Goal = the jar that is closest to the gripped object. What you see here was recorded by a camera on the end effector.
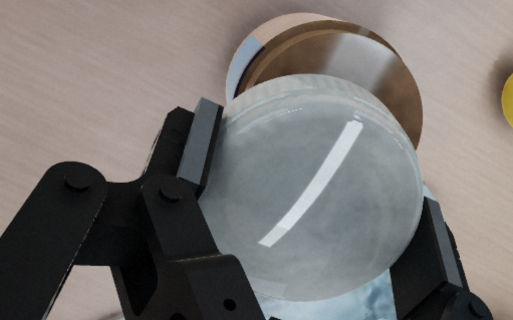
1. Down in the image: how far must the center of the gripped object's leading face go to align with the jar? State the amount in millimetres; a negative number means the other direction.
-14.7
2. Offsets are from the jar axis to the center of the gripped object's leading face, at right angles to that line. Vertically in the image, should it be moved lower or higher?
Higher
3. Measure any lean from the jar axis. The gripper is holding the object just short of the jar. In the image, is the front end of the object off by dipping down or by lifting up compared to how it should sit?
up
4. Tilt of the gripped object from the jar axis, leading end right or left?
Right
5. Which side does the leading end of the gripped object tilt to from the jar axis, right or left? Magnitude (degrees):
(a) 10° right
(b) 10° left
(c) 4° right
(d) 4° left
c
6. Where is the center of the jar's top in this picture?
[336, 126]
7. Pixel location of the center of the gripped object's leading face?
[303, 175]
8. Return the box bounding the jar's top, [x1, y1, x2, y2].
[243, 32, 422, 211]
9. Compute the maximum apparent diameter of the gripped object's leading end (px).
213
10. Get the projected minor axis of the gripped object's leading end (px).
187
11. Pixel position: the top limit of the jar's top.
[337, 31]
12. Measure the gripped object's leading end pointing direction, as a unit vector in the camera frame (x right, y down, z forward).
[-0.13, -0.40, 0.91]
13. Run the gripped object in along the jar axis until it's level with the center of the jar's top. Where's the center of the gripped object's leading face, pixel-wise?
[300, 169]
